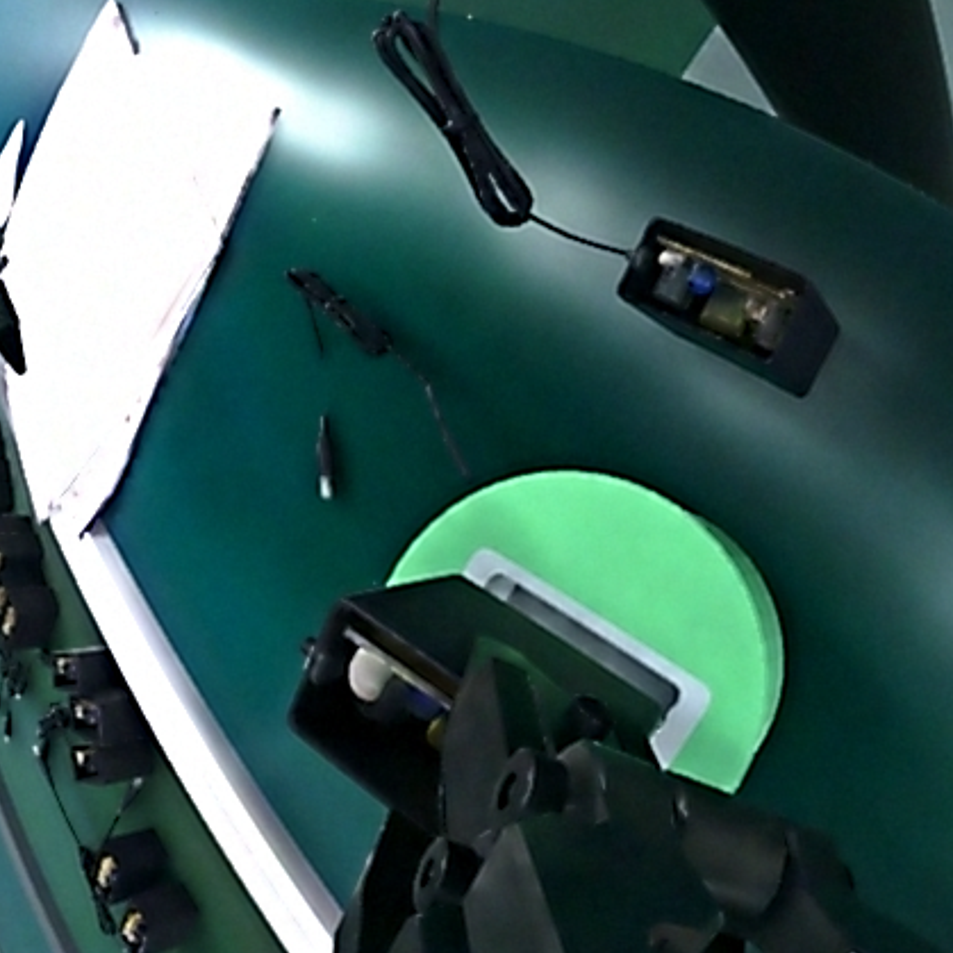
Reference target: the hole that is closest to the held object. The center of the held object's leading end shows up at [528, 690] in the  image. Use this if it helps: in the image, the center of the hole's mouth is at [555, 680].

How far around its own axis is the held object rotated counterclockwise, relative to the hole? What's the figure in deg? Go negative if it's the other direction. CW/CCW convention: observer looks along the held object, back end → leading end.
0
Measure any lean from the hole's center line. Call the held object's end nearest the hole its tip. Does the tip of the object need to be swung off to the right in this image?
No.
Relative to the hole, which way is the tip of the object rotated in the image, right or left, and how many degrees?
Right, 7 degrees
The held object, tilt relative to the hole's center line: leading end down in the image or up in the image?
up
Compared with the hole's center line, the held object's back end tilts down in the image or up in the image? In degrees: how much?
8° down
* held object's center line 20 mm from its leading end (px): [485, 717]
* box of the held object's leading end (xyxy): [403, 567, 670, 814]
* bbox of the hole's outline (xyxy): [434, 568, 685, 794]
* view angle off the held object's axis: 25°
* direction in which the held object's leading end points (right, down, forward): [0.45, -0.18, 0.87]
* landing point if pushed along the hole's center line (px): [556, 680]
